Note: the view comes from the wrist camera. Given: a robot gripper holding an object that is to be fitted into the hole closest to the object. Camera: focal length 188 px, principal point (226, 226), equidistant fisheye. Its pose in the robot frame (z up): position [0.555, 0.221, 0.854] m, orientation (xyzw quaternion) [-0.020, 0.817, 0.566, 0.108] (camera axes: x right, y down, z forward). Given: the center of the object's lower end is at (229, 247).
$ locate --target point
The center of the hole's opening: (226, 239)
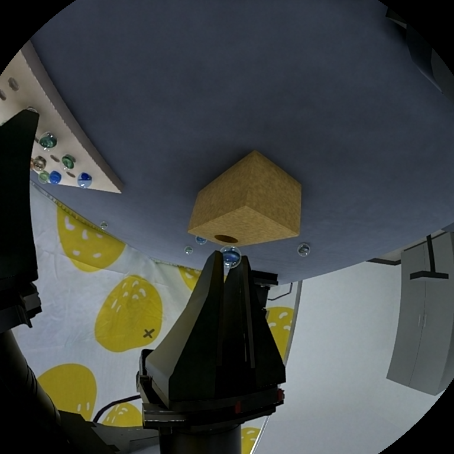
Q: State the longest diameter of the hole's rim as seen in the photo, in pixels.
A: 25
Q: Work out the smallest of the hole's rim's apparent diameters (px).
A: 7
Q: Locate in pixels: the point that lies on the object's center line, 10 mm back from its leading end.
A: (229, 260)
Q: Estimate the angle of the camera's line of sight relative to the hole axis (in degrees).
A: 74
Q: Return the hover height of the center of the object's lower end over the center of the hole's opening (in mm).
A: 4.3
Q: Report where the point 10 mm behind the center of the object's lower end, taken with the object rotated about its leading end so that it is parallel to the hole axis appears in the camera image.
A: (226, 262)
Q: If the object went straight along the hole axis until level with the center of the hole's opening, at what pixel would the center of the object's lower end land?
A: (231, 241)
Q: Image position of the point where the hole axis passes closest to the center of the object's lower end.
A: (224, 245)
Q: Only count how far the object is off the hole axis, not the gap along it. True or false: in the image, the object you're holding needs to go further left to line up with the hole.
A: True
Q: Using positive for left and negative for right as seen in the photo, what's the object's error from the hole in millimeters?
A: -3.3 mm
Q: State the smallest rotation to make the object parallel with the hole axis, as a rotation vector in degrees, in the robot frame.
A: [-22, 13, 0]
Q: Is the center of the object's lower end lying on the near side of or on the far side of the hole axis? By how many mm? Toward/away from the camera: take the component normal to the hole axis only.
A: Hard to tell from this view: probably between 4.0 mm to the near side and 6.0 mm to the far side. A closer look or another angle would help.
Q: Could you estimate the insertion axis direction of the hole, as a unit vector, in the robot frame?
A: [0.00, 0.00, -1.00]
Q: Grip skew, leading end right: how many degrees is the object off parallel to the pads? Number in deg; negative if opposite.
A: 4
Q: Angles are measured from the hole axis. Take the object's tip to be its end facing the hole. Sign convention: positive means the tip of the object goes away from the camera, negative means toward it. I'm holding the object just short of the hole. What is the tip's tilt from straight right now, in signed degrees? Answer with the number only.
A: 24
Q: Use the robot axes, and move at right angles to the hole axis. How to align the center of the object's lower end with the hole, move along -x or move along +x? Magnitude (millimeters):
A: 2.9 mm +x
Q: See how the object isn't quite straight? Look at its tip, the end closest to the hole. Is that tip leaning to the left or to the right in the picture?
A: Left
